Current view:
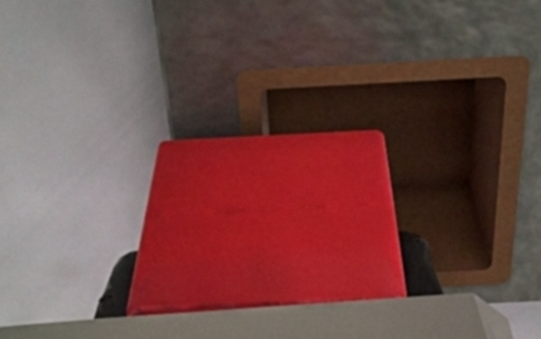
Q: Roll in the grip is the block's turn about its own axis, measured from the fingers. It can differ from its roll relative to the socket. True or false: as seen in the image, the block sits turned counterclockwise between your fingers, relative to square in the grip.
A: False

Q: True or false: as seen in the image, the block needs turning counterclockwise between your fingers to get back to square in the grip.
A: True

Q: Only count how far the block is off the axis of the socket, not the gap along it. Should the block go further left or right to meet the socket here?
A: right

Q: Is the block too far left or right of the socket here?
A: left

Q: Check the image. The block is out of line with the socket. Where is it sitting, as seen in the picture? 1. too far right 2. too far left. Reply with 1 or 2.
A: 2

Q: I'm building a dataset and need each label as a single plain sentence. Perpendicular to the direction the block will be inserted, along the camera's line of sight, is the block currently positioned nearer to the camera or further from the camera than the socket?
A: It is positioned further from the camera.

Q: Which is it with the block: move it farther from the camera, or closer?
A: Move it closer to the camera, 0.6 mm.

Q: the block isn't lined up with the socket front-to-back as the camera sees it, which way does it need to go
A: forward, toward the camera
